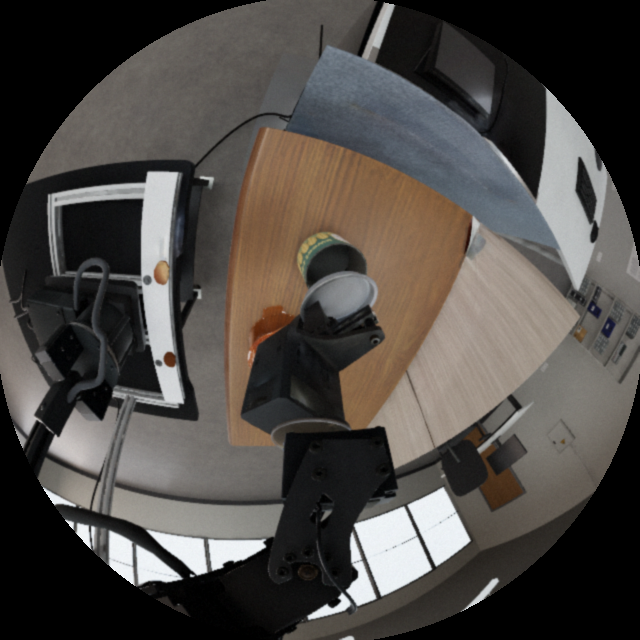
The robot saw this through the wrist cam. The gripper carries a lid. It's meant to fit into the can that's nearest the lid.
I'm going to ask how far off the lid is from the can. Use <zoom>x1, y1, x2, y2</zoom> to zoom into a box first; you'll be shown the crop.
<zoom>220, 200, 390, 370</zoom>
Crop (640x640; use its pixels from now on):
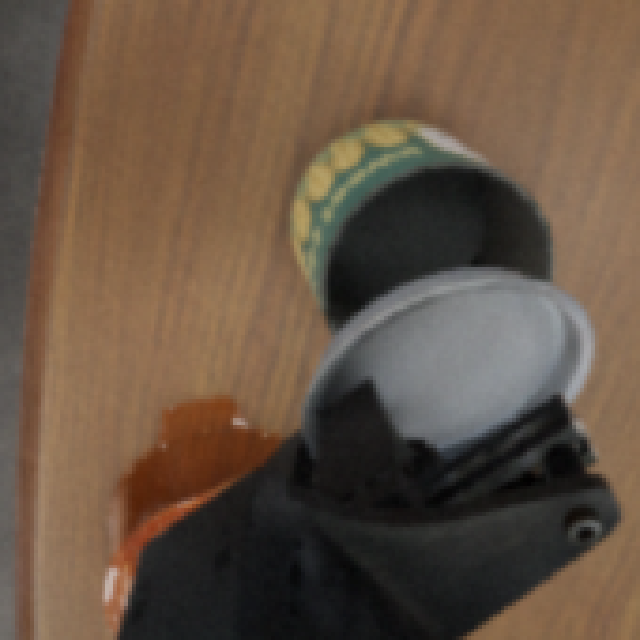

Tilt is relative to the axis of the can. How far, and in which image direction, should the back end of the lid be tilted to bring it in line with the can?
3° to the left

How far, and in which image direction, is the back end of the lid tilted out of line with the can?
3° to the right
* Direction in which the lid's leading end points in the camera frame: [-0.28, -0.78, 0.55]
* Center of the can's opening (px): (442, 279)
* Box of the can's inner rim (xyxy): [326, 166, 549, 382]

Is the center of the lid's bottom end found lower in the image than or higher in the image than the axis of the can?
Lower

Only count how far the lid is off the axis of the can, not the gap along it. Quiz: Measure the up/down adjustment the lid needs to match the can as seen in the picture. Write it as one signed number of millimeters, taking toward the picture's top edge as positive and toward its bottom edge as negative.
+4.0 mm
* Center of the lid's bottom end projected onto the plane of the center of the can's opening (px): (394, 297)
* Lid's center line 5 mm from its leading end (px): (448, 384)

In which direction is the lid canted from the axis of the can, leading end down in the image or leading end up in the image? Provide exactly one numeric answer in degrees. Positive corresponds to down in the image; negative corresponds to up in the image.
-20
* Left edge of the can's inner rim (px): (325, 289)
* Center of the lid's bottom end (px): (441, 368)
